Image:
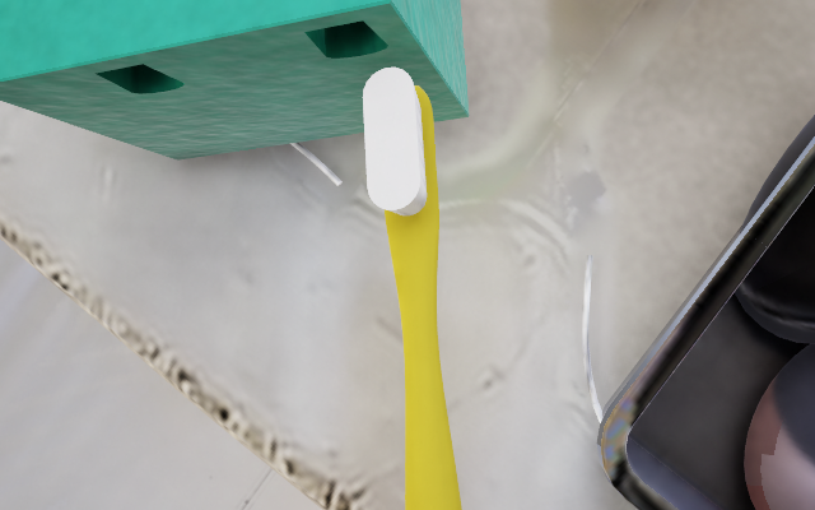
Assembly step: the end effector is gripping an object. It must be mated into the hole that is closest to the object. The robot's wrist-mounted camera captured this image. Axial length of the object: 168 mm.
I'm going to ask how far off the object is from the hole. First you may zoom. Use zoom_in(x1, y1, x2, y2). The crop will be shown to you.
zoom_in(230, 0, 570, 340)
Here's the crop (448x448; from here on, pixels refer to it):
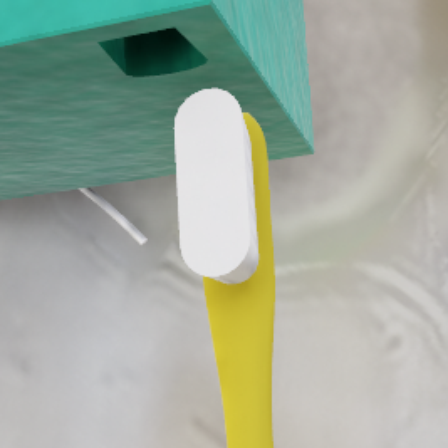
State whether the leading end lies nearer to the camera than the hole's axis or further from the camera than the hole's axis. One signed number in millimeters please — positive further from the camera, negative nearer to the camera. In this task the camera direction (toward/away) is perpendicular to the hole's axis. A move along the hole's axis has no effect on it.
0.1
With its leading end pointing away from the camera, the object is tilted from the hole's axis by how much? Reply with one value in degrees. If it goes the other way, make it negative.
7
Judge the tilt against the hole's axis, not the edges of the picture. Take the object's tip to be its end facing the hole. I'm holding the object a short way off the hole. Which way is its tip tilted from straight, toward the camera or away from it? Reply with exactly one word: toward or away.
away
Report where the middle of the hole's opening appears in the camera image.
(154, 55)
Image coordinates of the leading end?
(218, 104)
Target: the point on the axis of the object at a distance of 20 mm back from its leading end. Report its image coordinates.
(226, 223)
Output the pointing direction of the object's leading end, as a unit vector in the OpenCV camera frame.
[-0.06, -0.98, 0.21]
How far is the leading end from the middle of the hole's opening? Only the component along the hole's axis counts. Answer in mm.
8.6 mm
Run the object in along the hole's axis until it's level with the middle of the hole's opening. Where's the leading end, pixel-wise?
(215, 52)
